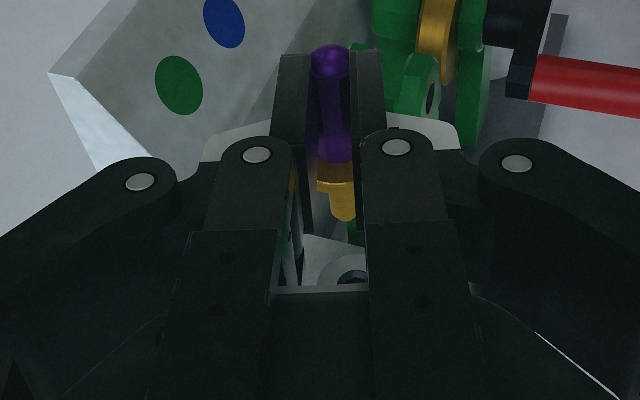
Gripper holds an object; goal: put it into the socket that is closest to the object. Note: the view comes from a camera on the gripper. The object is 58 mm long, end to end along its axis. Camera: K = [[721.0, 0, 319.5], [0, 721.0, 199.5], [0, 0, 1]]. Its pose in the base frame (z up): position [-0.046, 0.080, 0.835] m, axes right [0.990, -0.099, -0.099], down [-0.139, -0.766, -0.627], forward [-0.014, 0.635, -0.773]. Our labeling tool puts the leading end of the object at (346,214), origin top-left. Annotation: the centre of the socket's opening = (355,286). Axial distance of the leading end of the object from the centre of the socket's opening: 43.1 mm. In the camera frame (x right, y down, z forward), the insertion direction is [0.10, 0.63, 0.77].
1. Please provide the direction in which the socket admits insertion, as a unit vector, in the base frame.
[0.00, 0.00, -1.00]
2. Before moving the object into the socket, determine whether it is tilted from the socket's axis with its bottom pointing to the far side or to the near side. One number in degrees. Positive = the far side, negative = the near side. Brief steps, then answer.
If it were straight, the object would be seen about 38° from end-on
It's seen about 37° from end-on
Its top leans 38 - 37 = 1° to the near side, so its bottom points to the far side
=> 1
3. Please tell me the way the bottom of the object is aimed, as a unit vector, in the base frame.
[-0.01, 0.02, -1.00]
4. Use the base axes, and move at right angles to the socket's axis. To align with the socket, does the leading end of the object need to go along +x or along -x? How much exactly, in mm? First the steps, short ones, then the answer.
Move right ≈ 0.5 mm, along [1.00, -0.03, 0.00]
Move to the far side ≈ 4.1 mm, along [0.03, 1.00, 0.00]
x: 0.5 × 1.0 + 4.1 × 0.03 = 0.6 mm
=> 0.6 mm +x
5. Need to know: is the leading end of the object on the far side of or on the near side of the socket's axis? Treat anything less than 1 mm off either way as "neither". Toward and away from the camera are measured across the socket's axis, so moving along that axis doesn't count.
near side
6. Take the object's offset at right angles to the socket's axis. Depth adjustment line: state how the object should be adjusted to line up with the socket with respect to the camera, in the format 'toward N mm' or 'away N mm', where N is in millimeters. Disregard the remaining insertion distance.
away 4.1 mm
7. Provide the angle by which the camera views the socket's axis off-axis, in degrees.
32
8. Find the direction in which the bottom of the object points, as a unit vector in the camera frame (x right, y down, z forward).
[0.09, 0.61, 0.78]
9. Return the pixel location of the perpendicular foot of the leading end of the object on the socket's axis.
(346,203)
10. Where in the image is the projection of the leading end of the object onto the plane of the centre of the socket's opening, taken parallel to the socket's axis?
(355,296)
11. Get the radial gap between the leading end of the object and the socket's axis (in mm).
4.1
